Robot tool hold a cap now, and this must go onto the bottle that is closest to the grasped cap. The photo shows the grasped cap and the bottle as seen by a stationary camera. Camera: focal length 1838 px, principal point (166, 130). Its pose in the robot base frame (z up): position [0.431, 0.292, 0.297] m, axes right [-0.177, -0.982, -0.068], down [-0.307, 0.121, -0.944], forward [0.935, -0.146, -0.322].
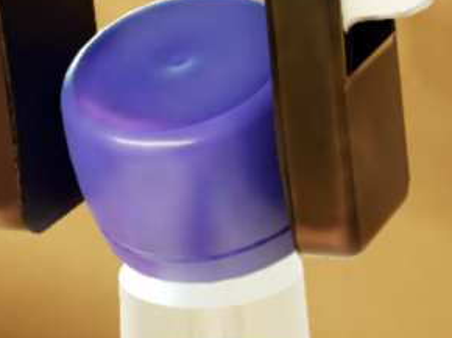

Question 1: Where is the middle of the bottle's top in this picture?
(210, 269)
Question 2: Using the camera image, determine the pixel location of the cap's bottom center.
(221, 200)
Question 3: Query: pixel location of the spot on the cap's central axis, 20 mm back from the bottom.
(182, 73)
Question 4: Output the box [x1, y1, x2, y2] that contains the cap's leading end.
[103, 120, 343, 288]
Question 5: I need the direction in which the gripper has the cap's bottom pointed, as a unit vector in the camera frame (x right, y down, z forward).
[0.24, 0.75, 0.61]
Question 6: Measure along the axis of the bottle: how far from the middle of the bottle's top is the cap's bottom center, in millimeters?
9.3 mm
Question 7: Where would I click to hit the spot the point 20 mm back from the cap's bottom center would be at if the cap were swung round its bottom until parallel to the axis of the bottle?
(211, 43)
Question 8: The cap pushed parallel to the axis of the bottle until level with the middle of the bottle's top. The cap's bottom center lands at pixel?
(226, 270)
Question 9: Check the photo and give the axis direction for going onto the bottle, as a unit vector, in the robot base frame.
[0.00, 0.00, -1.00]
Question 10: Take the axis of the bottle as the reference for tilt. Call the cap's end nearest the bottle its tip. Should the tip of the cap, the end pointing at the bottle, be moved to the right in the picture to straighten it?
No
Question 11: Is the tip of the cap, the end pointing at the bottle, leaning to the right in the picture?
Yes
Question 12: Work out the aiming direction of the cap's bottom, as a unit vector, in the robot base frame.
[0.29, -0.24, -0.93]
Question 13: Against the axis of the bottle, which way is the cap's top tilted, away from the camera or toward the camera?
Toward
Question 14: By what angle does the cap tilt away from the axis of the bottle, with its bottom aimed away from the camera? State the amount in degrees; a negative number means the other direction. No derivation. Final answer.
20
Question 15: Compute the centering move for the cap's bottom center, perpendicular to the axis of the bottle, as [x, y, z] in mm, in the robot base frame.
[1.1, 1.7, 0.0]
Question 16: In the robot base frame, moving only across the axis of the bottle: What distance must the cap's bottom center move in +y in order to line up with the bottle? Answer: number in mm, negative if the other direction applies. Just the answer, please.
1.7
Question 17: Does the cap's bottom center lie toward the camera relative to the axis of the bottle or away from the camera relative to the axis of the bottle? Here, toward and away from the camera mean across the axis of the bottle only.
Toward
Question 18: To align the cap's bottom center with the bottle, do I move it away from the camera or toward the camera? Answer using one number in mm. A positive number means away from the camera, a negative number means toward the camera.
0.8
